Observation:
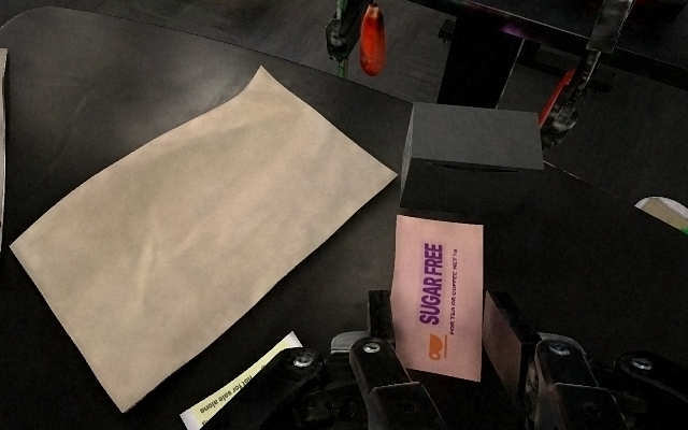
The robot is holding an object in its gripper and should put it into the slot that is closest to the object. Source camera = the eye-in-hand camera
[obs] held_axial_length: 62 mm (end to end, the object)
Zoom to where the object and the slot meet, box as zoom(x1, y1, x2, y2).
zoom(330, 130, 630, 430)
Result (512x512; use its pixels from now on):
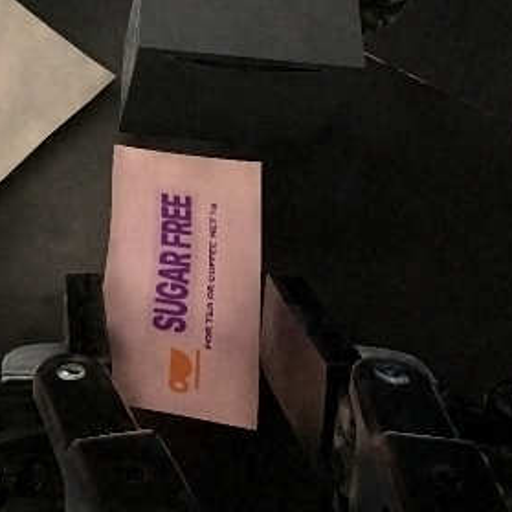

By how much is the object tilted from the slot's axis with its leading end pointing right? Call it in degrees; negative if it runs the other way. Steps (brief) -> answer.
Leading end at [186, 153]
50 mm back along its center line: [177, 361]
If it were straight, that would be at [183, 360]
The difference has a component of 6.6 px left
At about 4.78 px/mm, that's 6.6 / 4.78 = 1.4 mm
Its tail end leans asin(1.4 / 50) = 2° that way, so its leading end points right
Answer: 2

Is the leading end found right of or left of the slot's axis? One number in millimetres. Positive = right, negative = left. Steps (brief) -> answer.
Leading end at [186, 153], slot at [245, 67]
Gap along the axis ≈ 24.0 mm
Pushed straight in, it lands at [188, 71]
Its miss has a component of 57.4 px left
Scale that way ≈ 4.04 px/mm
Offset = 57.4 / 4.04 = 14.2 mm
Answer: -14.2

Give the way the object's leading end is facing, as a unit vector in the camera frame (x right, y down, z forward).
[0.13, -0.88, 0.45]

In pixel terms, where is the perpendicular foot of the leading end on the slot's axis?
[247, 151]
